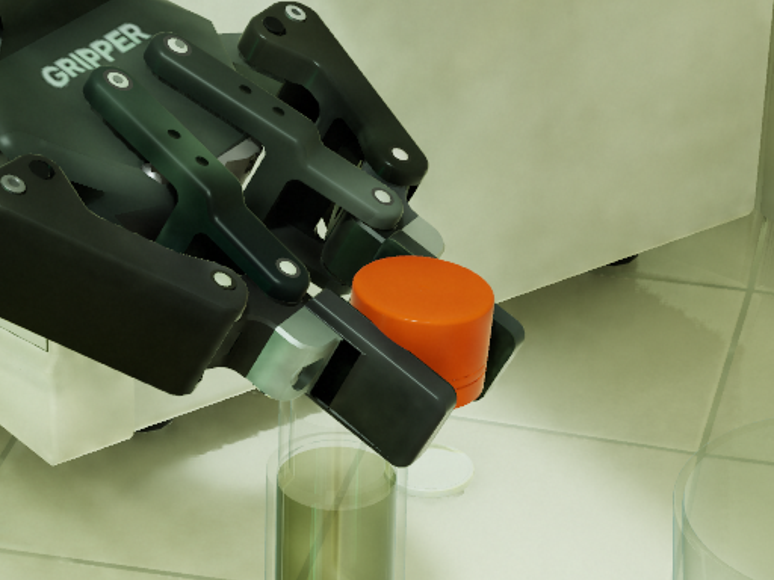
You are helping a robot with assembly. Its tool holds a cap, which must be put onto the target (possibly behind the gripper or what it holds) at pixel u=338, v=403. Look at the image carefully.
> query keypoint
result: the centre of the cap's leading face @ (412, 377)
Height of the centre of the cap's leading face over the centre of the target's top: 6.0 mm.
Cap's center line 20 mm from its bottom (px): (422, 297)
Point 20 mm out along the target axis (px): (339, 324)
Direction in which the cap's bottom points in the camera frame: [-0.13, 0.89, 0.44]
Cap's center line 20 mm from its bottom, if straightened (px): (414, 298)
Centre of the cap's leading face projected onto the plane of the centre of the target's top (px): (411, 400)
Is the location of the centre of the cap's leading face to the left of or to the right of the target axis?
Right
